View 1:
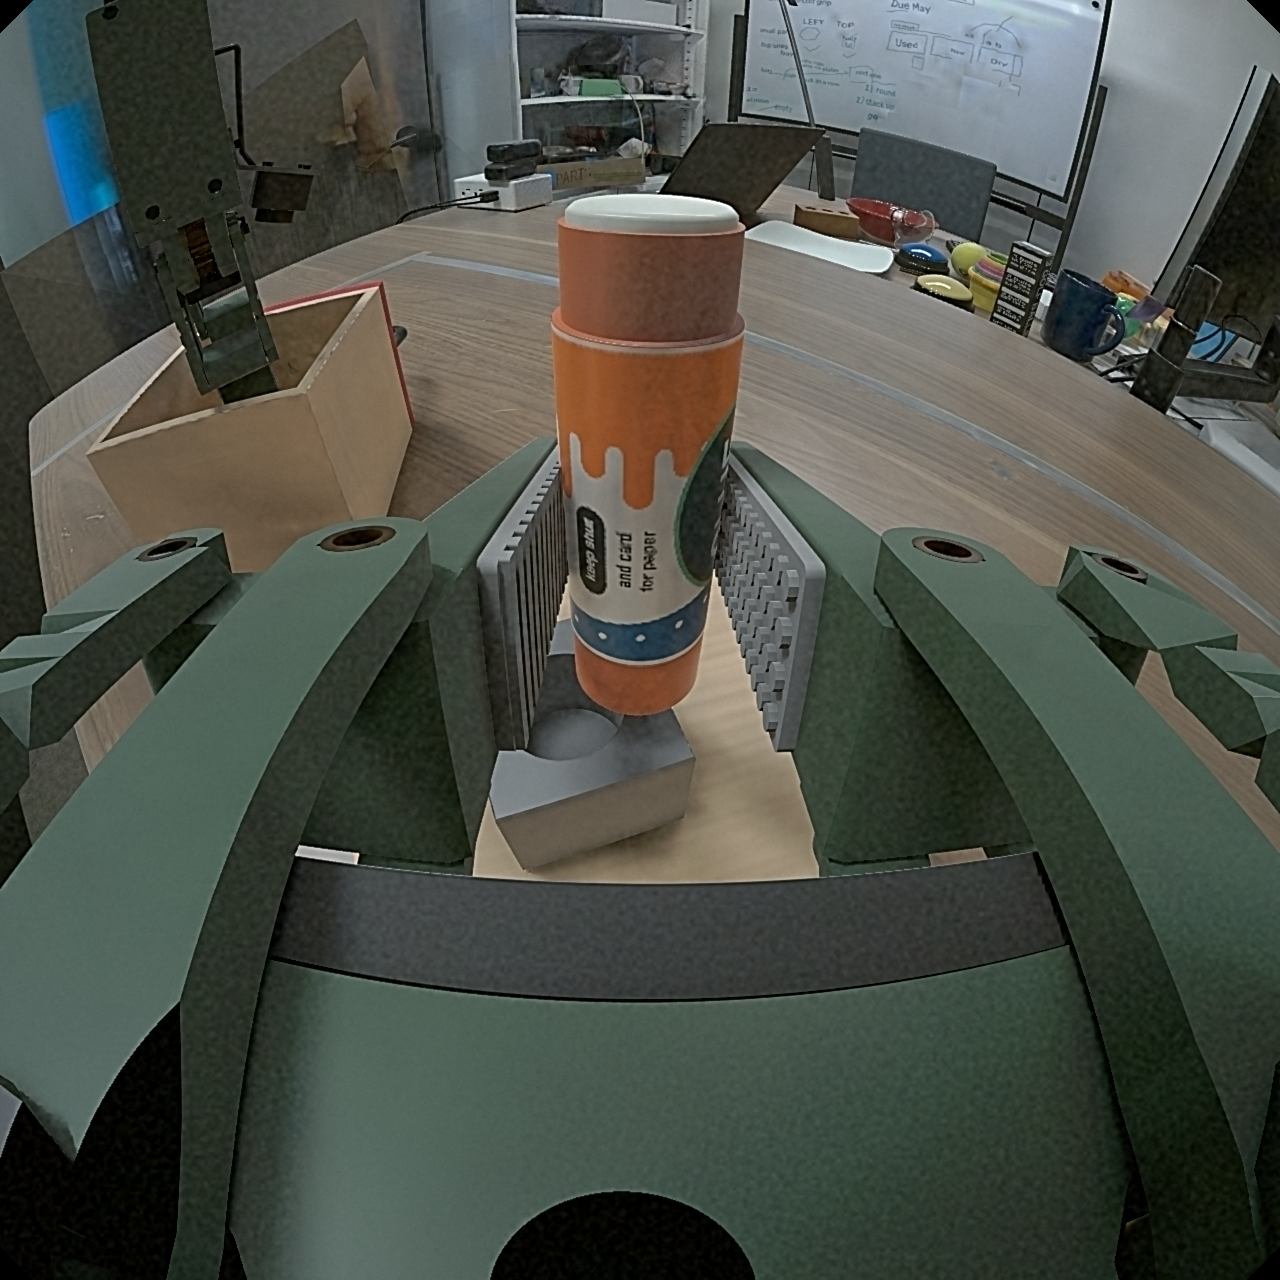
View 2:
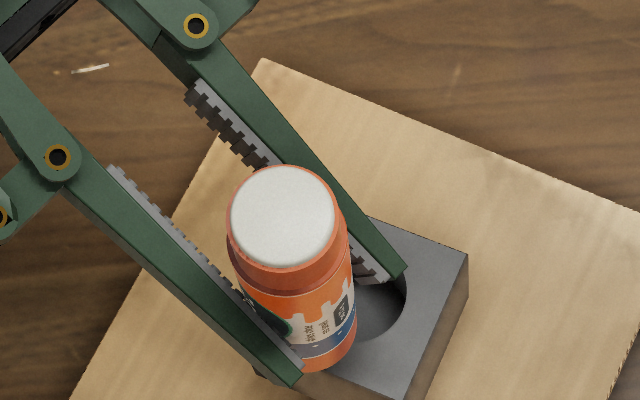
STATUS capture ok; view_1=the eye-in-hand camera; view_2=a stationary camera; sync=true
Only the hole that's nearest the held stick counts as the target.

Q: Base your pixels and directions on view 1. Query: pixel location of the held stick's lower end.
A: (637, 666)

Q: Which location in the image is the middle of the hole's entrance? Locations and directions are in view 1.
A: (562, 704)

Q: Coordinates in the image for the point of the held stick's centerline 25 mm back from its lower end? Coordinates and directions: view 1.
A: (639, 584)

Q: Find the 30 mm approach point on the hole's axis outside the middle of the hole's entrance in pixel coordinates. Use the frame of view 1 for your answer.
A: (548, 626)

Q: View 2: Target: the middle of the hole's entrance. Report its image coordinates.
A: (352, 291)

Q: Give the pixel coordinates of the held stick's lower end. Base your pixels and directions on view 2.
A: (307, 323)

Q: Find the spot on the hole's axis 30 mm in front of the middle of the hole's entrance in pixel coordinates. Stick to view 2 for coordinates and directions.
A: (344, 254)

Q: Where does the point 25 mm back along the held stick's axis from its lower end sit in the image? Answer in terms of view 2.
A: (301, 299)

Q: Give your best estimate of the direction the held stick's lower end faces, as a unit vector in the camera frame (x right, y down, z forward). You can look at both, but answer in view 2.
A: [0.05, 0.32, 0.94]

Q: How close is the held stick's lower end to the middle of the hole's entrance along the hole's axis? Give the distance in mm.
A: 14 mm

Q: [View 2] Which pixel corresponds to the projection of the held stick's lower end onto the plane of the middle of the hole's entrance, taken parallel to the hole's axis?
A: (311, 339)

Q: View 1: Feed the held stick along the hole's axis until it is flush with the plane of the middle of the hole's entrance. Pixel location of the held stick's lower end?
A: (636, 699)

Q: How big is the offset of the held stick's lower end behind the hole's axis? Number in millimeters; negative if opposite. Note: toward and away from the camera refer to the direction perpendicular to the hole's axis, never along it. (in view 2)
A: -11

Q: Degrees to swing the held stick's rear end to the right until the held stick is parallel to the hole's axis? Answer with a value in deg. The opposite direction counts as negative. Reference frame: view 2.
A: -1

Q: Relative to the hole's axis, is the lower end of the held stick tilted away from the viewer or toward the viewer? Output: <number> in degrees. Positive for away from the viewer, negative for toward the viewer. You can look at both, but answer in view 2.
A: 4

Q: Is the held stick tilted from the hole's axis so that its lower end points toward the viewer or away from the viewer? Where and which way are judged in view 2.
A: Away

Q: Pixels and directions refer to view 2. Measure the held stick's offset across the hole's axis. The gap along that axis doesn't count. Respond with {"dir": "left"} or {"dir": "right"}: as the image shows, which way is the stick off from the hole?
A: {"dir": "left"}

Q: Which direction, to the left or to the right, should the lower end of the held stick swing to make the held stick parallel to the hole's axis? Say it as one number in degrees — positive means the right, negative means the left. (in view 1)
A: 1
